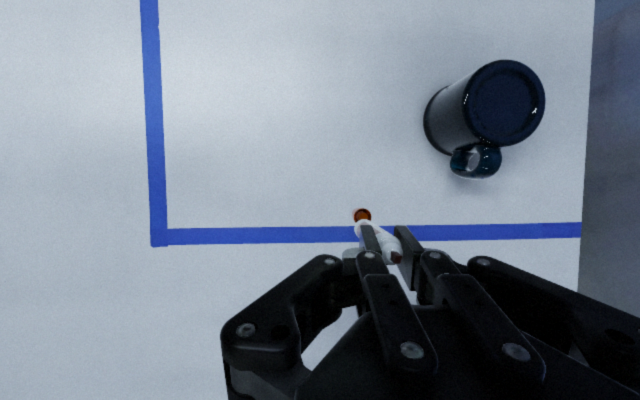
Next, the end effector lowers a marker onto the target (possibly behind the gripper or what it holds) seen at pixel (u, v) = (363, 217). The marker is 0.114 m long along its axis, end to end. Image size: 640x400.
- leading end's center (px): (364, 228)
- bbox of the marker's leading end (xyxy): [354, 219, 373, 238]
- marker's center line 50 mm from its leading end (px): (374, 238)
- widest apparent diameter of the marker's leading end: 20 px
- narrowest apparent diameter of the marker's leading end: 20 px
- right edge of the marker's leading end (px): (373, 228)
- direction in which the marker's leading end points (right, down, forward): [0.02, -0.03, 1.00]
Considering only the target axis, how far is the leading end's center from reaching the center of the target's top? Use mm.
Hard to tell from nearly end-on: roughly 19 to 48 mm. A side view would help.
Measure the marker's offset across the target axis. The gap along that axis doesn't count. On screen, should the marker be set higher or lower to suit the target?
higher
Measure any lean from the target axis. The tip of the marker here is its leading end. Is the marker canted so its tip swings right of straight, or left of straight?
Right
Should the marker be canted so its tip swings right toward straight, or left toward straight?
Left
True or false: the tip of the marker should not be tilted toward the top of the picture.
False
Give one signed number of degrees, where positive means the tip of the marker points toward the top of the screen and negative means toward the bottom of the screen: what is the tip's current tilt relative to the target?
-3
